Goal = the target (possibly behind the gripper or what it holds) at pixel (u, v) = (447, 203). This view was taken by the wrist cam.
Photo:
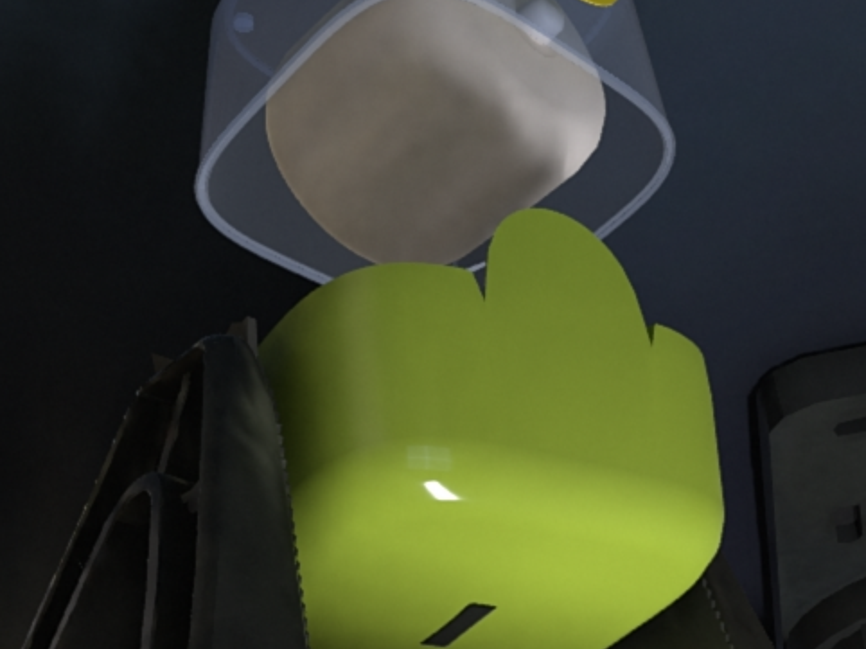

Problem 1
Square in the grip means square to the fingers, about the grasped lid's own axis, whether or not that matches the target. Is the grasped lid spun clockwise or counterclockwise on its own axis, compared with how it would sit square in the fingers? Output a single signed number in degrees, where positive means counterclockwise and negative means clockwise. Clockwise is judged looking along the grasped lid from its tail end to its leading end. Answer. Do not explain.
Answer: 10
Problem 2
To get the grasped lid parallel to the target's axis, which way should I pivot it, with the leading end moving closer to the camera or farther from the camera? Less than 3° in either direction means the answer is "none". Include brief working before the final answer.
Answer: Leading end at (433, 342)
30 mm back along its center line: (457, 618)
If it were straight, that would be at (456, 607)
The difference has a component of 11.8 px farther from the camera
At about 5.3 px/mm, that's 11.8 / 5.3 = 2.2 mm
Its tail end leans asin(2.2 / 30) = 4° that way, so its leading end points closer to the camera
Answer: farther
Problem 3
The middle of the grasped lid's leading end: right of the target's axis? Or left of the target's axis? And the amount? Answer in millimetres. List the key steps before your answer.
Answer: Leading end at (433, 342), target at (447, 203)
Gap along the axis ≈ 25.2 mm
Pushed straight on, it lands at (417, 164)
Its miss has a component of 25.7 px left
Scale that way ≈ 8.91 px/mm
Offset = 25.7 / 8.91 = 2.9 mm
Answer: 2.9 mm left
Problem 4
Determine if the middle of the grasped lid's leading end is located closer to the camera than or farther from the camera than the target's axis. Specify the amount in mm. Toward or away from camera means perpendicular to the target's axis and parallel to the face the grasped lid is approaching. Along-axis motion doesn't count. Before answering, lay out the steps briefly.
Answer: Leading end at (433, 342), target at (447, 203)
Gap along the axis ≈ 25.2 mm
Pushed straight on, it lands at (417, 164)
Its miss has a component of 41.2 px closer to the camera
Scale that way ≈ 6.24 px/mm
Offset = 41.2 / 6.24 = 6.6 mm
Answer: 6.6 mm closer
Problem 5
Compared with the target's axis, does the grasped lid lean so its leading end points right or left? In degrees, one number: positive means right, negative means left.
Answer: 0
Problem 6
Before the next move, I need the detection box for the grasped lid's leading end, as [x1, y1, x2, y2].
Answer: [296, 198, 595, 455]
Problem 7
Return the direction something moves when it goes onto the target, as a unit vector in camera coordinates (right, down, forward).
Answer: [-0.14, -0.79, 0.60]
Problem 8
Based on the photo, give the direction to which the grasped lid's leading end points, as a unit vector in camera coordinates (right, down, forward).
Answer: [-0.14, -0.83, 0.54]
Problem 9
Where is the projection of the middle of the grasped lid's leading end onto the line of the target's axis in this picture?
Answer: (465, 378)
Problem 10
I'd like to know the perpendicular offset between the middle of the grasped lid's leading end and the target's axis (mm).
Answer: 7.2
